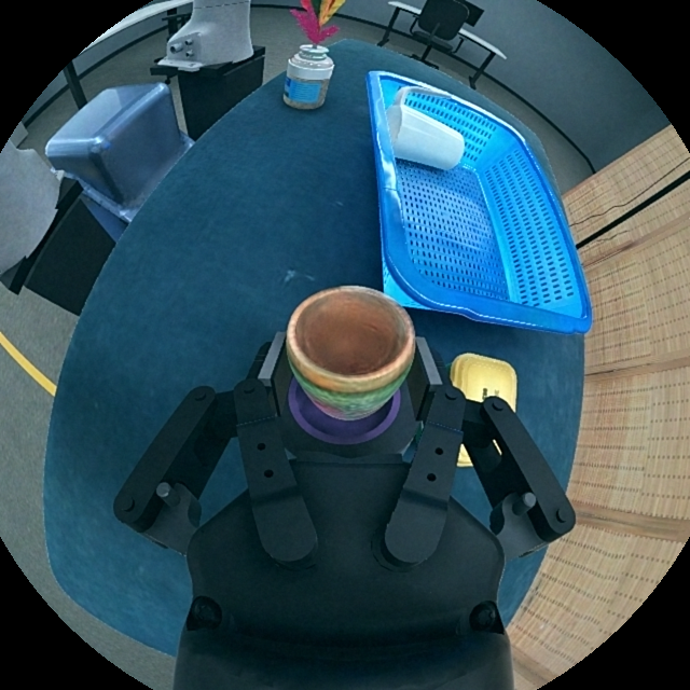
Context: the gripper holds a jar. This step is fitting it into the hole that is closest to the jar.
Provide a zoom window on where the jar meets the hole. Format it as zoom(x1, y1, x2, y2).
zoom(260, 300, 450, 490)
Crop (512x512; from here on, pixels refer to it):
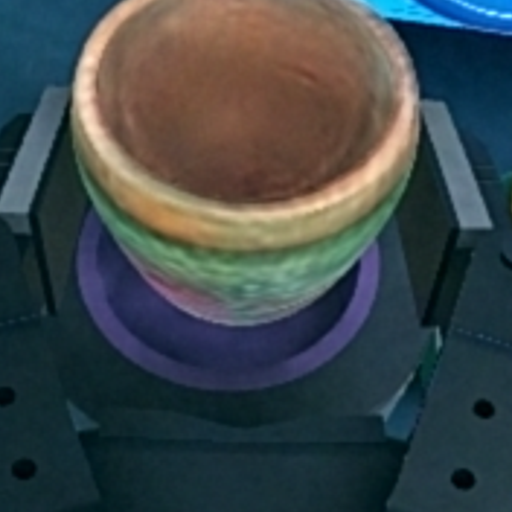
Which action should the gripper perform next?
Swing the jar's back end 5° away from the camera, pivoting on its leading end. Move the jar 2.4 mm left. Then push it straight in.
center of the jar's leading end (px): [240, 233]
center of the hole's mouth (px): [228, 249]
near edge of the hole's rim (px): [221, 370]
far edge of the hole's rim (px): [234, 149]
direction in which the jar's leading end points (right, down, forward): [-0.01, 0.62, 0.78]
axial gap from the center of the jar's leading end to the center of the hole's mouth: 7.2 mm
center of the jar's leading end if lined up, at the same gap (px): [229, 231]
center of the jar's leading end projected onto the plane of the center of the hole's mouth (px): [239, 251]
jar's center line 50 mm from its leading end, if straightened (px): [251, 63]
